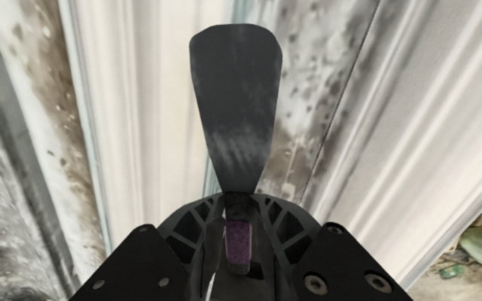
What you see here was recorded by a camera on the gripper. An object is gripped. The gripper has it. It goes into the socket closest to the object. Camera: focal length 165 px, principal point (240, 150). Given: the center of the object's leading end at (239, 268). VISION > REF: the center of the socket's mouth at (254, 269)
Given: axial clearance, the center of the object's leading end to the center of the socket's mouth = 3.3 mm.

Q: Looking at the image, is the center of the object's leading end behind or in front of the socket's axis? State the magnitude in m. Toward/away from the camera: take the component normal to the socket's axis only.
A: In front, 0.007 m
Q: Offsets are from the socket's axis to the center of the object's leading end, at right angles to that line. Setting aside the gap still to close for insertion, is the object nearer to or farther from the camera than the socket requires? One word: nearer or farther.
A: nearer
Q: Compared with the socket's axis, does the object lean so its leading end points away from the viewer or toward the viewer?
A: Away
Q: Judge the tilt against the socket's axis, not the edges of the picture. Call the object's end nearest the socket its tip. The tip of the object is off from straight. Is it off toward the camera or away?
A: away
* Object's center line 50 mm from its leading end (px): (238, 226)
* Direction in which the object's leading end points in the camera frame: [0.01, 0.92, 0.39]
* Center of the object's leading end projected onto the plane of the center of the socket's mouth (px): (238, 271)
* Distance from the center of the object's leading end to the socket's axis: 0.015 m
